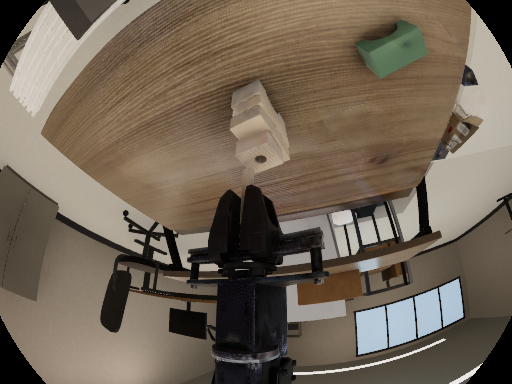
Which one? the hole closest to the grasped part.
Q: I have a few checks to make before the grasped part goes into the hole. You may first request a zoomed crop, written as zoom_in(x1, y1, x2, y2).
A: zoom_in(220, 120, 320, 220)
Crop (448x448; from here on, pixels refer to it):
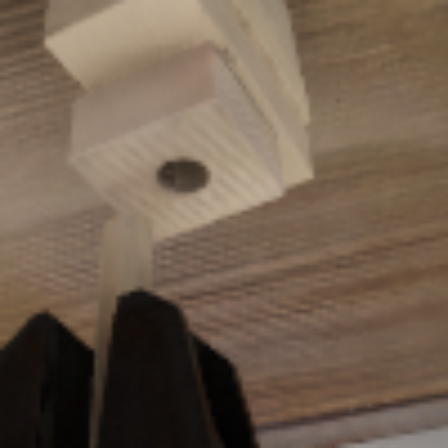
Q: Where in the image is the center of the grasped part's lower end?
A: [127, 229]
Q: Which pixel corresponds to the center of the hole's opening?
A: [182, 178]
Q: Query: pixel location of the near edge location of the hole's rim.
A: [183, 160]
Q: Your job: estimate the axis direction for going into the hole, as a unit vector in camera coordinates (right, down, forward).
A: [-0.02, -0.84, 0.54]
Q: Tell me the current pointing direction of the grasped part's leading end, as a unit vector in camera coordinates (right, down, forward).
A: [0.01, -0.84, 0.55]
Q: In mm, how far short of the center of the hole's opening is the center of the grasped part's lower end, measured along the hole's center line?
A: 6.3 mm
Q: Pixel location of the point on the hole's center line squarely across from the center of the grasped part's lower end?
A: [184, 204]
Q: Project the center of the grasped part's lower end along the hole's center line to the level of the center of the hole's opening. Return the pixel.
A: [127, 203]
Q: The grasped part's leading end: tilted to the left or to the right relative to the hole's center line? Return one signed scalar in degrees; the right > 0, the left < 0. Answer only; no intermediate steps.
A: 1.4
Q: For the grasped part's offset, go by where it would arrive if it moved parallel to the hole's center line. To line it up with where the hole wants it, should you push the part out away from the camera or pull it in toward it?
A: Pull in
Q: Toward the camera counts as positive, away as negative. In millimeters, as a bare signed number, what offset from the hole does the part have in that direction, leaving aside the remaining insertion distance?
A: -6.9
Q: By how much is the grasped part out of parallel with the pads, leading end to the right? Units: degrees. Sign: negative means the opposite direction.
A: 0.0
